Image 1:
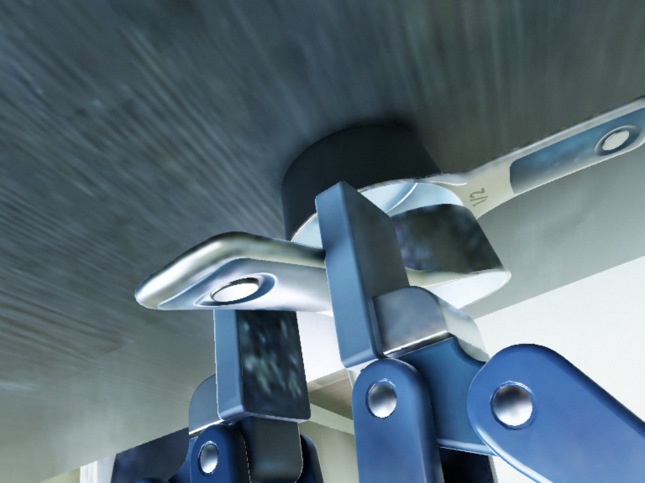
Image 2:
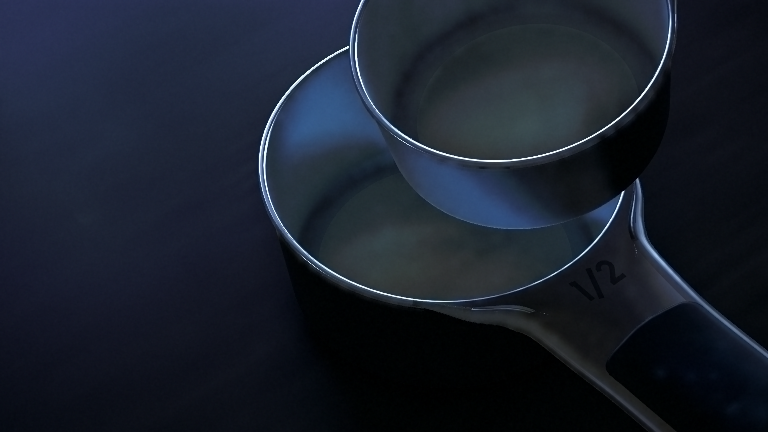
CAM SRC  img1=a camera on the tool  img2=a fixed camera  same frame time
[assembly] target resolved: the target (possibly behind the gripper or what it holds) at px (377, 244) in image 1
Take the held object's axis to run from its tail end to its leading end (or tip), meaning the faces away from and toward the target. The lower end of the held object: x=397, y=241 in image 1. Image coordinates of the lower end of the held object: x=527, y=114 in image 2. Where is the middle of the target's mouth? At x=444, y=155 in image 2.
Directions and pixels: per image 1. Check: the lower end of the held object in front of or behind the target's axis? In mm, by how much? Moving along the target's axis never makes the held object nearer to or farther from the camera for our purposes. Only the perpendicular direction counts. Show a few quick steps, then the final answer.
Image 1: leading end at x=397, y=241, target at x=377, y=244
Image 2: leading end at x=527, y=114, target at x=444, y=155
Let g be the gap along the axis, d the offset away from image 1's camera, and s the offset to the right in image 1
s ≈ 7.5 mm
In image 1 it looks 1.5 mm out along the axis: 0.86 g + 0.5 d - 0.01 s = 1.5
In image 2 it looks 15.8 mm across the axis (right is positive): -0.83 d + 0.56 s = 15.8
Solving: g = 10.0 mm, d = -14.0 mm
Answer: In front, 14.0 mm

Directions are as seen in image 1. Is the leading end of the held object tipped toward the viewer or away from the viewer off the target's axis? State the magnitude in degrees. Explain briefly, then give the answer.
If it were straight, the held object would be seen about 60° from end-on
It's seen about 72° from end-on
Its tail end leans 72 - 60 = 12° away from the viewer, so its leading end points toward the viewer
Answer: Toward, 12°

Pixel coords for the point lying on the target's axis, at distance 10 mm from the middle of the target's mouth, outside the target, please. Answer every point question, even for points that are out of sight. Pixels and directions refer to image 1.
x=385, y=265

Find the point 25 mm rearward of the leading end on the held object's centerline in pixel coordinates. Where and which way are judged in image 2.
x=510, y=32

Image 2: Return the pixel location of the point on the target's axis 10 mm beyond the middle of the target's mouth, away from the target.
x=444, y=120

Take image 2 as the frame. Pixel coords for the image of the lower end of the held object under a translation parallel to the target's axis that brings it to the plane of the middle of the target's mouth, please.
x=525, y=149

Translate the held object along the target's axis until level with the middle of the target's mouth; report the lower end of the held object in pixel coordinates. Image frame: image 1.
x=388, y=218

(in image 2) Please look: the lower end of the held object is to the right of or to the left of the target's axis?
Right
